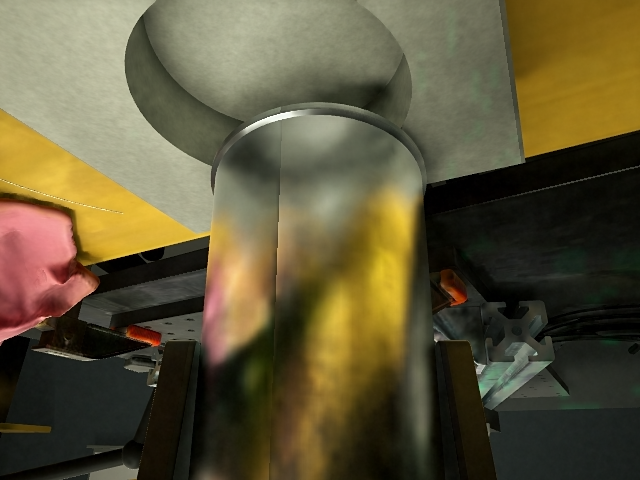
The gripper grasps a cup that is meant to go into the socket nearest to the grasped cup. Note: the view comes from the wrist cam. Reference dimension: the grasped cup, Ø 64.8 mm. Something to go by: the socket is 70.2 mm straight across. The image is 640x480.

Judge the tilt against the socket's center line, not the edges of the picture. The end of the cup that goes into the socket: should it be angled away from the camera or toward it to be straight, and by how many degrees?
Toward the camera, 10°
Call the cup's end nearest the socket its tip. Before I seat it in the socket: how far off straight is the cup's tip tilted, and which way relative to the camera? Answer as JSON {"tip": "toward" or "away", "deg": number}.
{"tip": "away", "deg": 10}
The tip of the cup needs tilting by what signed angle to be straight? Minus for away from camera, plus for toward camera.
+10°
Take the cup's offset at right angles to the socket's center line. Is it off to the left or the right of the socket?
right
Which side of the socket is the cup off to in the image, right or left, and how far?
Right, 14 mm
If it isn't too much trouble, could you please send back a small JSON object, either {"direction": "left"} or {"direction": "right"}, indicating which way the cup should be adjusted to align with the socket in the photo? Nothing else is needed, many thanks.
{"direction": "left"}
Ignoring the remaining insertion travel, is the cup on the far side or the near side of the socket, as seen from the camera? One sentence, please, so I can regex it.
It is on the far side.
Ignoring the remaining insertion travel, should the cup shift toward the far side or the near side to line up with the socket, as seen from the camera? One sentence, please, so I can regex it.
It should shift toward the near side.
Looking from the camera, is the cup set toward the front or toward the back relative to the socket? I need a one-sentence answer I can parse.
It is set toward the back.
